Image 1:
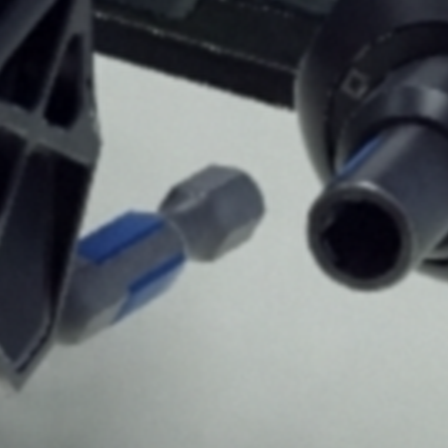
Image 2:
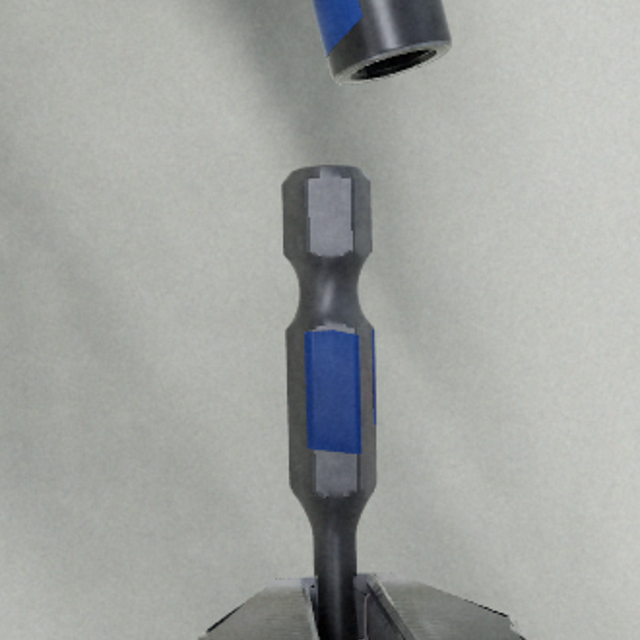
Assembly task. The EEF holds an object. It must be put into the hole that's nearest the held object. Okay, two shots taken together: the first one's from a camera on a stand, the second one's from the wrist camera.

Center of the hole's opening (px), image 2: [393, 65]
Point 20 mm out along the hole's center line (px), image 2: [451, 297]
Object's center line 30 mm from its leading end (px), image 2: [334, 541]

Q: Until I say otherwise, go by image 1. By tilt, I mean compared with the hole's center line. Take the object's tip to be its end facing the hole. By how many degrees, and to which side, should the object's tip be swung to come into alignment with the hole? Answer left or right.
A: 13 degrees, left
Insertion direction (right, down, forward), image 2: [-0.25, -0.97, -0.04]

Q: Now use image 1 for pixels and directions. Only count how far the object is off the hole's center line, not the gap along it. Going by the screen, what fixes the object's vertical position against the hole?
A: Bring it lower

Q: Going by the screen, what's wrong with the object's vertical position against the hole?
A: It's high
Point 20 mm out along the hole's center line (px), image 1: [278, 325]

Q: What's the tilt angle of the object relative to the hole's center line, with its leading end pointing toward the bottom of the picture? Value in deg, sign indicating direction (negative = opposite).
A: -2

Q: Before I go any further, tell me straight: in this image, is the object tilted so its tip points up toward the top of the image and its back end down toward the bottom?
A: Yes
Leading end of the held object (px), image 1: [237, 197]
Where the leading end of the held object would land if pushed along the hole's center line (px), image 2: [302, 76]
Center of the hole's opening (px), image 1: [360, 239]
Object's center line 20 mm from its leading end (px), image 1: [96, 281]
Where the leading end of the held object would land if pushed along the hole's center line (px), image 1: [269, 167]
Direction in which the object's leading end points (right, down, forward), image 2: [-0.03, -1.00, -0.08]
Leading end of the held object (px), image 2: [325, 168]

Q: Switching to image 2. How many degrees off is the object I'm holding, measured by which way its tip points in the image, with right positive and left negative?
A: 13°
